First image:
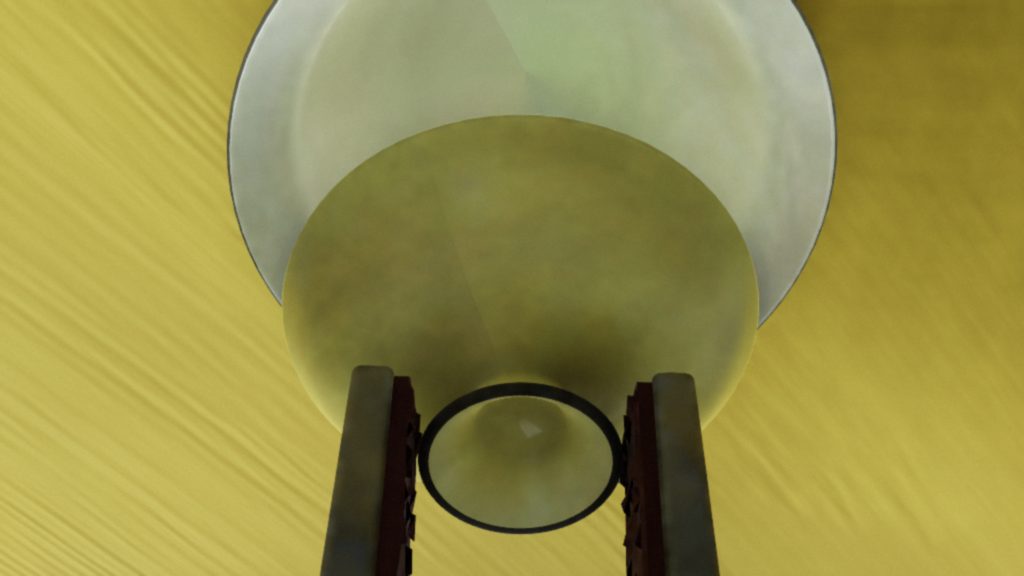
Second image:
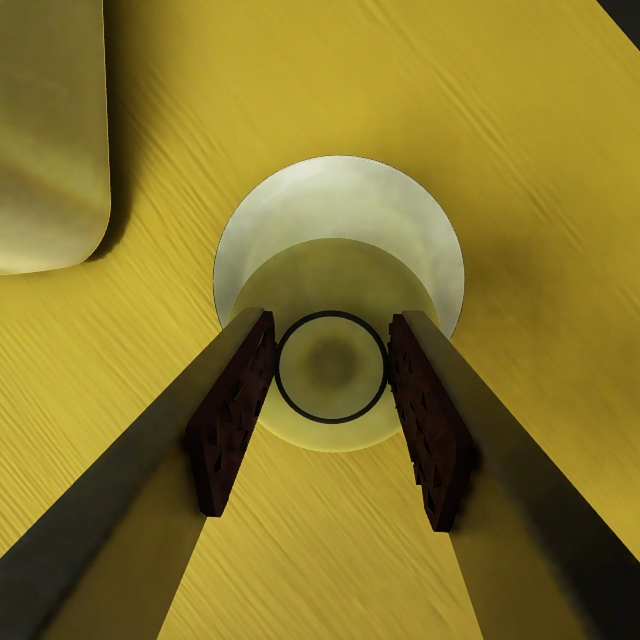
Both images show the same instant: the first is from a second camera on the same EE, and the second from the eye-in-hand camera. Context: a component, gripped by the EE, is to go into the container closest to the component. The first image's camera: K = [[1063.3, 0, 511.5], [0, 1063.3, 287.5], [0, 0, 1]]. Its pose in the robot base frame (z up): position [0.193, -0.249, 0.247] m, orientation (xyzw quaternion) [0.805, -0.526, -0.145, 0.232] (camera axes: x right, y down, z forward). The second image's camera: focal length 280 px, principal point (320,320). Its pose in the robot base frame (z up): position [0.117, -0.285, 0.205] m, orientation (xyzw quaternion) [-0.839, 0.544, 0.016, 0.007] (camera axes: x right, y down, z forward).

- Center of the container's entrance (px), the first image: (532,187)
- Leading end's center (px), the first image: (520,325)
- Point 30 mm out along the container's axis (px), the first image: (539,293)
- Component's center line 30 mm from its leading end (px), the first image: (520,459)
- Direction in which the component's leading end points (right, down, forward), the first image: [0.00, -0.58, 0.82]
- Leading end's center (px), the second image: (331,347)
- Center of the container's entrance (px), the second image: (336,281)
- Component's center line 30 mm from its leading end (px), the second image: (330,367)
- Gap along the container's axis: 2.4 mm
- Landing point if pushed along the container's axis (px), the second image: (331,346)
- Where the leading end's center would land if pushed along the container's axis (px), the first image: (519,317)
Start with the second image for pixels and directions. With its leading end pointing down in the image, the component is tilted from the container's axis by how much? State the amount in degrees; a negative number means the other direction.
-4
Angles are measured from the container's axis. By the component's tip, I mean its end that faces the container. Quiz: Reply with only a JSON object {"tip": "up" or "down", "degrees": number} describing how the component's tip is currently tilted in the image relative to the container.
{"tip": "up", "degrees": 4}
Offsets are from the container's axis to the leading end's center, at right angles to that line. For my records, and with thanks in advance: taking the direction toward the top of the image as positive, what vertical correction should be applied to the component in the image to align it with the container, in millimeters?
+23.3 mm
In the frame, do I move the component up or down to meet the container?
up
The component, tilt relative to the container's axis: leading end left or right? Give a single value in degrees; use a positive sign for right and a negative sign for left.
1
